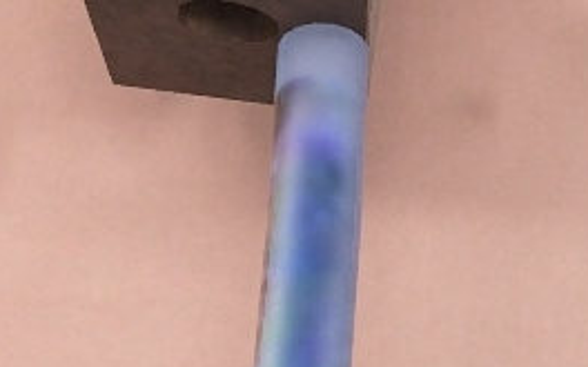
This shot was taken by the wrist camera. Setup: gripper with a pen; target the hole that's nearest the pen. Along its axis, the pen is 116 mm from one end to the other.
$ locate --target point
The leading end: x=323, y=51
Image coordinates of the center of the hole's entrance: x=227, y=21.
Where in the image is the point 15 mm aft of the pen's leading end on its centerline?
x=314, y=210
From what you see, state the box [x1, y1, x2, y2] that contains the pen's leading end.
[278, 23, 368, 78]
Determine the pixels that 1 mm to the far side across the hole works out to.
4.7
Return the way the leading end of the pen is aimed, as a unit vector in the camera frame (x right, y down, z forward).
[0.04, -0.94, 0.35]
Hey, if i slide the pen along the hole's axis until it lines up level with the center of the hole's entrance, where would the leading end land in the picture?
x=325, y=37
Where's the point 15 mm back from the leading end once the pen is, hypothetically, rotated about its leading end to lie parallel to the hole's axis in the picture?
x=298, y=227
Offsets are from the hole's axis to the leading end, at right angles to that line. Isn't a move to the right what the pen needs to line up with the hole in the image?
No
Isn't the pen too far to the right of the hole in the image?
Yes
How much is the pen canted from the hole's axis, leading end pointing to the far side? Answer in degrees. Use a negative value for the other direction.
14.3
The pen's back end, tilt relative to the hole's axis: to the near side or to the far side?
Near side
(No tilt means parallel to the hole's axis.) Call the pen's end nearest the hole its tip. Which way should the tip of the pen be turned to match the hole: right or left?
Right
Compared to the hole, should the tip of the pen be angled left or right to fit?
Right.
